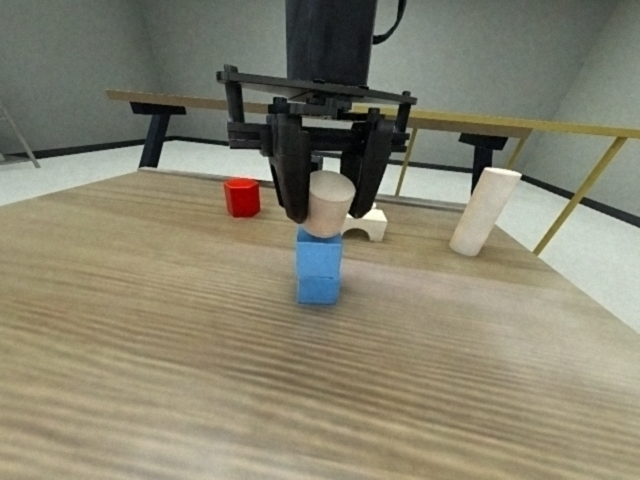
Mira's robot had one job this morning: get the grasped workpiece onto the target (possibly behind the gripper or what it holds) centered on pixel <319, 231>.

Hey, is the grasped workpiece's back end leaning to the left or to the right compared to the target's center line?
Right
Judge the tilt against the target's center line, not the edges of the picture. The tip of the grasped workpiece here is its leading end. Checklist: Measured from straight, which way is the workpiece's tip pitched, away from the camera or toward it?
The tip is pitched 17° away from the camera.
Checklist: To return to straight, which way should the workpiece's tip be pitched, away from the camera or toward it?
The tip should be pitched 17° toward the camera.
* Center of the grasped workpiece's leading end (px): (320, 221)
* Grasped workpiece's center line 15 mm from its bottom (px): (325, 204)
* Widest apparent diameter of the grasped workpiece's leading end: 44 px
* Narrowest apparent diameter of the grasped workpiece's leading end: 30 px
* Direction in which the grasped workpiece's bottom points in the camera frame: [-0.18, 0.64, 0.75]
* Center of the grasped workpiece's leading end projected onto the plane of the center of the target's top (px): (320, 231)
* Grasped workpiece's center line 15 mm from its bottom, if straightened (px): (322, 200)
